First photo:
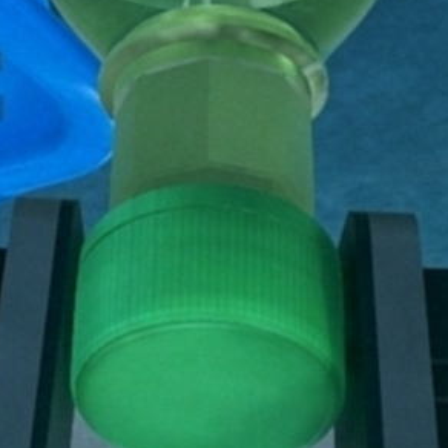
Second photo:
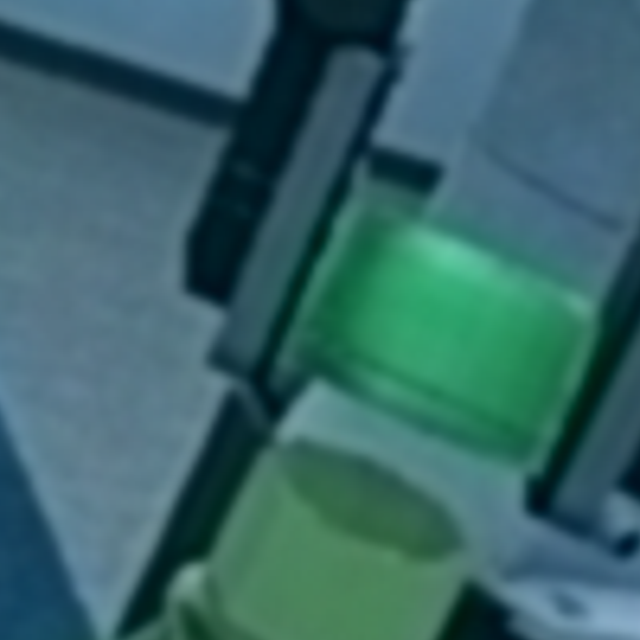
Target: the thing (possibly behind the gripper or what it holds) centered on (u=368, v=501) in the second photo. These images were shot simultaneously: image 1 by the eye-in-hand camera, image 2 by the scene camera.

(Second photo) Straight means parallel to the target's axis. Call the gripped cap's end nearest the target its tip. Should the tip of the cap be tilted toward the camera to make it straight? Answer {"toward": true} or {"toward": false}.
{"toward": false}
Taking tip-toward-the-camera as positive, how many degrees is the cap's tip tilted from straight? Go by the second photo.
15 degrees
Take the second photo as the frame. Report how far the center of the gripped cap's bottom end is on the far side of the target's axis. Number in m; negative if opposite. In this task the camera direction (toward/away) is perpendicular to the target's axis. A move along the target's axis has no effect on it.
0.0028
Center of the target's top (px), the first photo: (209, 214)
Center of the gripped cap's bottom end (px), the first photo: (208, 273)
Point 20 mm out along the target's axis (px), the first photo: (208, 367)
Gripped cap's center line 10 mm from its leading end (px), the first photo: (206, 342)
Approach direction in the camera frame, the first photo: [0.06, -0.86, 0.50]
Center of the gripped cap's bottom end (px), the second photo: (407, 414)
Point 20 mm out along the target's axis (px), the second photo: (449, 337)
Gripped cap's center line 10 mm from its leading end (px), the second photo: (446, 328)
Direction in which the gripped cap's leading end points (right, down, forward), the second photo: [-0.42, 0.91, -0.07]
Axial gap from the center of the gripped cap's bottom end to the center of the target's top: 0.0095 m
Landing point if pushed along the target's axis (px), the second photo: (369, 491)
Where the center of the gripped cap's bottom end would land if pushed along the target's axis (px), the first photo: (208, 203)
